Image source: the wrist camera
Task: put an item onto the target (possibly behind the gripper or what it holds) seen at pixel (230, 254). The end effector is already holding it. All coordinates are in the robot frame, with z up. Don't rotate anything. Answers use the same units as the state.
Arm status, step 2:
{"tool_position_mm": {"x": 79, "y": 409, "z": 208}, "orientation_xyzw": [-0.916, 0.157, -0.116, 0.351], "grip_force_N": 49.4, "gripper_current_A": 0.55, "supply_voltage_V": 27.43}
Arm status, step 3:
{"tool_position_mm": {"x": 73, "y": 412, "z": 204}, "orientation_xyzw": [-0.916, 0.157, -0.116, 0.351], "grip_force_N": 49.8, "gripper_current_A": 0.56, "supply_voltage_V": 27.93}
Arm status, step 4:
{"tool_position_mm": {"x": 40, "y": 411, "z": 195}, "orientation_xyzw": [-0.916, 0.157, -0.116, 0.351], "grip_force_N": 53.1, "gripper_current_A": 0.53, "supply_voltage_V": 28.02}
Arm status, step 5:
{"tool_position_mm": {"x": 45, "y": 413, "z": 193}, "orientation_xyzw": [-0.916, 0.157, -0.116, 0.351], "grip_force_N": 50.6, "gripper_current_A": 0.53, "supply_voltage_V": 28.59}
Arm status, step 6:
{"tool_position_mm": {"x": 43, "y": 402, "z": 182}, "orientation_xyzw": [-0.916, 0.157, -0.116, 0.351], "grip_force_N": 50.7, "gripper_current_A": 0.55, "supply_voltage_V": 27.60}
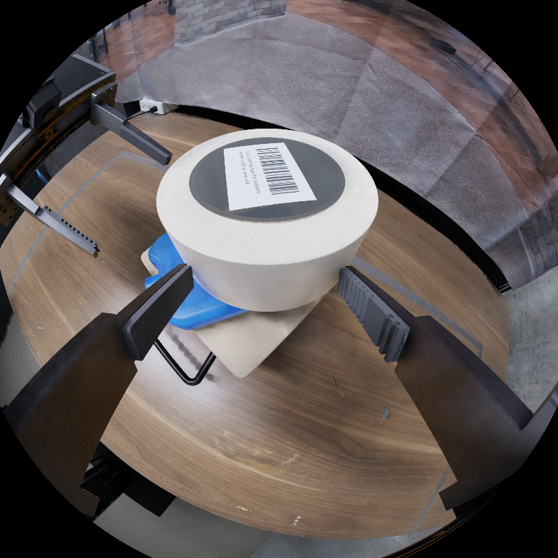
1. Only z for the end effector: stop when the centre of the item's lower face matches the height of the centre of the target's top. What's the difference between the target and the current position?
{"x": 0, "y": 0, "z": -27}
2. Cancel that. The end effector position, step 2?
{"x": 79, "y": 409, "z": 208}
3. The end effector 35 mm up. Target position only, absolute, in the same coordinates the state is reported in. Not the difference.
{"x": 43, "y": 402, "z": 217}
